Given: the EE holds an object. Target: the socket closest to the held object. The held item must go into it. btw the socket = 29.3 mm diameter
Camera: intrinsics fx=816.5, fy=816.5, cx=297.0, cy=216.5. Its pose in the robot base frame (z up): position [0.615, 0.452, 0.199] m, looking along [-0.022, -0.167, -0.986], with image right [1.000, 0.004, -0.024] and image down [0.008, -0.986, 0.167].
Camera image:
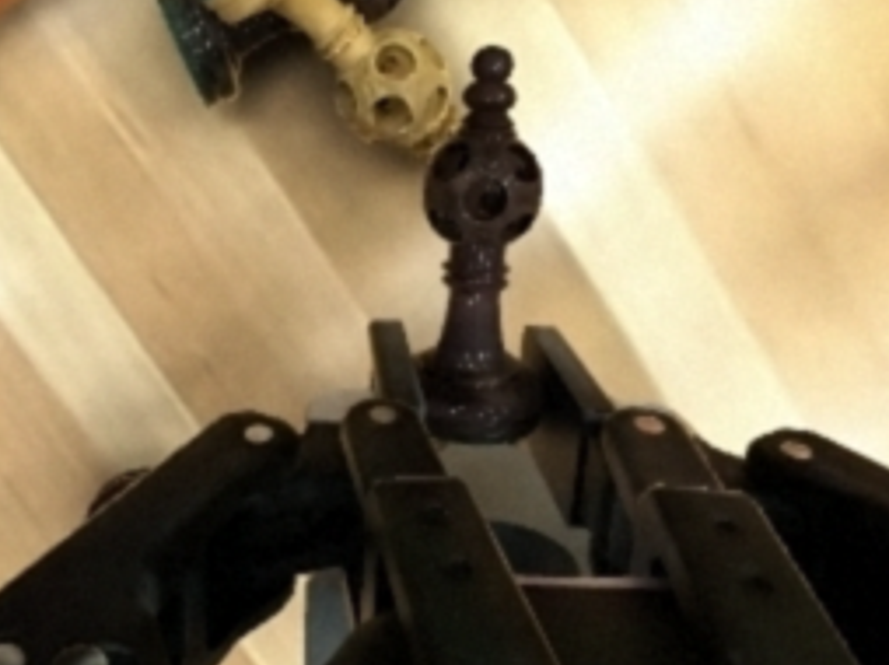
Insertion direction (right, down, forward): [0.00, 0.99, 0.17]
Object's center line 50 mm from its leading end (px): (481, 154)
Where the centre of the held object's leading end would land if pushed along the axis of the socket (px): (461, 538)
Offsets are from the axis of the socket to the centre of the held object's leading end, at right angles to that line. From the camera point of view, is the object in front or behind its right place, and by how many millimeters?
Behind, 6.3 mm
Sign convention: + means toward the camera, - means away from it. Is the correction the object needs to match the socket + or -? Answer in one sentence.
The correction is +.
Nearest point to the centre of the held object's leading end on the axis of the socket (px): (504, 429)
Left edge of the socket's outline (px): (418, 550)
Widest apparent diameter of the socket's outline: 163 px
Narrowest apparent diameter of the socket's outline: 87 px
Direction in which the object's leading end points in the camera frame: [-0.01, 0.98, 0.21]
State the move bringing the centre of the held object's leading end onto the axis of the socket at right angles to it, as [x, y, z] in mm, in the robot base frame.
[5.6, 0.0, 7.7]
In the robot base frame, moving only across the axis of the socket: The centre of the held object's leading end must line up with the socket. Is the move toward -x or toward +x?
+x
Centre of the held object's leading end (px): (466, 411)
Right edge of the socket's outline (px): (580, 572)
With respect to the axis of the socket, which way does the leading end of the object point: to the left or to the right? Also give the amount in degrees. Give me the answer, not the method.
Left, 1 degree
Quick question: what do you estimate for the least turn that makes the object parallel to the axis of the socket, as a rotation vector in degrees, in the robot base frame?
[-3, 0, 0]
